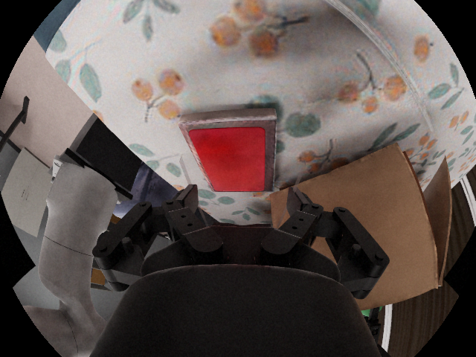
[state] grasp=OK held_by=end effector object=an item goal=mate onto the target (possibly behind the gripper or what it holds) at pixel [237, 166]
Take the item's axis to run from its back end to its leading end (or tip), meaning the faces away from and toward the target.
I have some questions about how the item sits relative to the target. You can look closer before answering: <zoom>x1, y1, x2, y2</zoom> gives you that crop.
<zoom>100, 40, 330, 270</zoom>
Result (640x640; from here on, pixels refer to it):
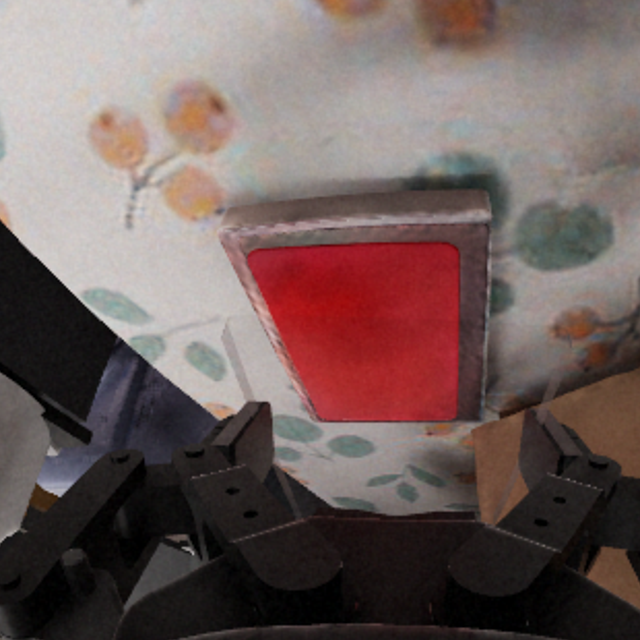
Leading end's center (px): (399, 454)
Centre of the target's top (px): (383, 352)
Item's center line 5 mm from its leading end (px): (399, 468)
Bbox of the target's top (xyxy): [230, 224, 500, 424]
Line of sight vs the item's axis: 61.6°
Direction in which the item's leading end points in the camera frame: [0.04, -0.80, 0.60]
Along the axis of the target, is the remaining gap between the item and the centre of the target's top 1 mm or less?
No
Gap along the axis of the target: 41.4 mm
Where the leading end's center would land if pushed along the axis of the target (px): (403, 352)
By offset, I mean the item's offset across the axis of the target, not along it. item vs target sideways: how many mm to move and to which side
7.7 mm, left
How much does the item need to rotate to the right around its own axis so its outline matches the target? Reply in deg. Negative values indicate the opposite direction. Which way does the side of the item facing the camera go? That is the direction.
-5.7
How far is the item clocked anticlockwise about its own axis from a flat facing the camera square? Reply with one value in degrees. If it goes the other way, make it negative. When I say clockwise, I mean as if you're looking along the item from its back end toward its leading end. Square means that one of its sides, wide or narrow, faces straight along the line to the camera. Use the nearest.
-0.7
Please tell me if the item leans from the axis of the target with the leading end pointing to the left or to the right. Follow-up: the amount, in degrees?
0.7° left
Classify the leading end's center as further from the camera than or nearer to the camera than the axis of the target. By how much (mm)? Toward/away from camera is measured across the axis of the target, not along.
0.7 mm nearer
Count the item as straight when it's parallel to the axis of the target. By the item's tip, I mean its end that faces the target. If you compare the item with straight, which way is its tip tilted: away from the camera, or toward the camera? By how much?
Away from the camera, 5.4 degrees
